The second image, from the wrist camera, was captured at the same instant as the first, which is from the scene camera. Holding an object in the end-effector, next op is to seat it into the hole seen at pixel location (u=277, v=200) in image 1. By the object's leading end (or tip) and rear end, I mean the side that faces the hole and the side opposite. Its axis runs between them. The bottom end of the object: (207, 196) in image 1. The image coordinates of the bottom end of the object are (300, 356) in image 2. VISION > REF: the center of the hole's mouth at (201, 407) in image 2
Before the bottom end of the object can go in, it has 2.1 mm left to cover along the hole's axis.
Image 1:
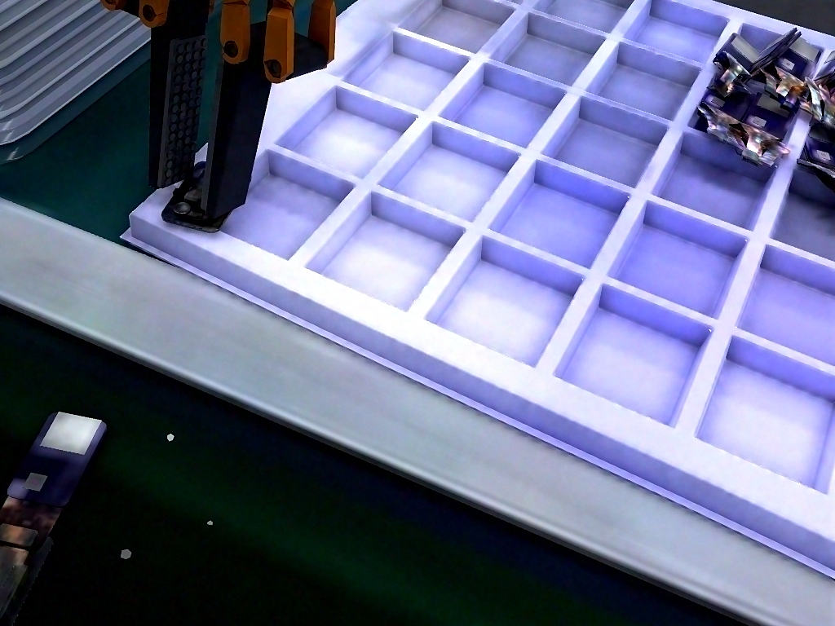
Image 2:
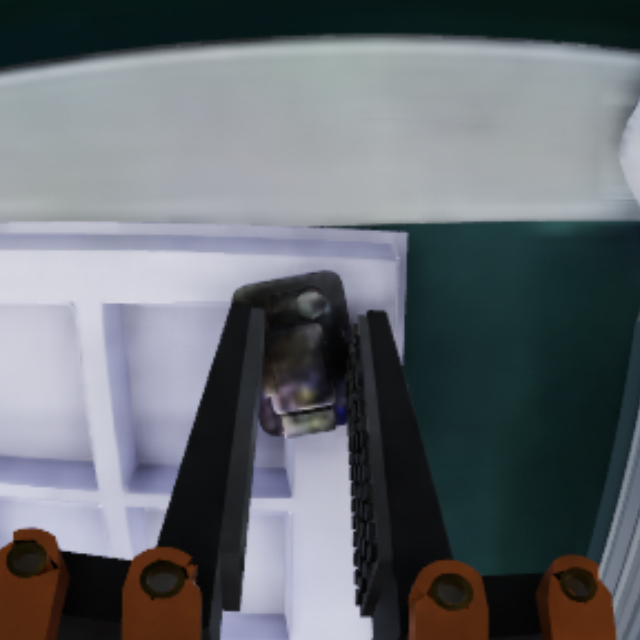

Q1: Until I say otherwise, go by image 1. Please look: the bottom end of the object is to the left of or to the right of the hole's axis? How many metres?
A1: 0.0289 m left
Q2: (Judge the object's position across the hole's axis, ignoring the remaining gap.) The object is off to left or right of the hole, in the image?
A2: Left
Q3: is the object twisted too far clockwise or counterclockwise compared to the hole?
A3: counterclockwise
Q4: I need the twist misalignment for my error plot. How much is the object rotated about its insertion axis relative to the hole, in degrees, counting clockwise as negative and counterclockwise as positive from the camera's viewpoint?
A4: 11.7°
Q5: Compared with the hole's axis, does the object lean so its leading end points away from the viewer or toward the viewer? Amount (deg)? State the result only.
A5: 1.4° away
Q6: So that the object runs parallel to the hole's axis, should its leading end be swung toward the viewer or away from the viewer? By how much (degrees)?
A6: 1.4° toward
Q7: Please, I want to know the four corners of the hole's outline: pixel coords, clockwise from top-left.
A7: (192, 218), (267, 148), (357, 184), (288, 260)
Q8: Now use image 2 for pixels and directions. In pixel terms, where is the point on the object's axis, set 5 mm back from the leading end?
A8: (300, 363)
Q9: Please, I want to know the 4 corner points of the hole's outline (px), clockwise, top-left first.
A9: (101, 302), (296, 303), (293, 498), (122, 493)
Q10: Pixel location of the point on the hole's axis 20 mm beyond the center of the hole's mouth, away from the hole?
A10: (190, 446)
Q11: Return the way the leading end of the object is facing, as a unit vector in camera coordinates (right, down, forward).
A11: [0.00, -0.28, 0.96]
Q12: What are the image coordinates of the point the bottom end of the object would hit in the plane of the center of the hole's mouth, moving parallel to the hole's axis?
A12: (299, 352)
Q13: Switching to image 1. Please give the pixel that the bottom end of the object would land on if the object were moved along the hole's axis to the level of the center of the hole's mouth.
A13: (208, 200)
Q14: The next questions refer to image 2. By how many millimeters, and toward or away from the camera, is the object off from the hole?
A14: 18.4 mm toward the camera.
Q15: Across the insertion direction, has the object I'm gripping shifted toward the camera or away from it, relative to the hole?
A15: It has shifted toward the camera.
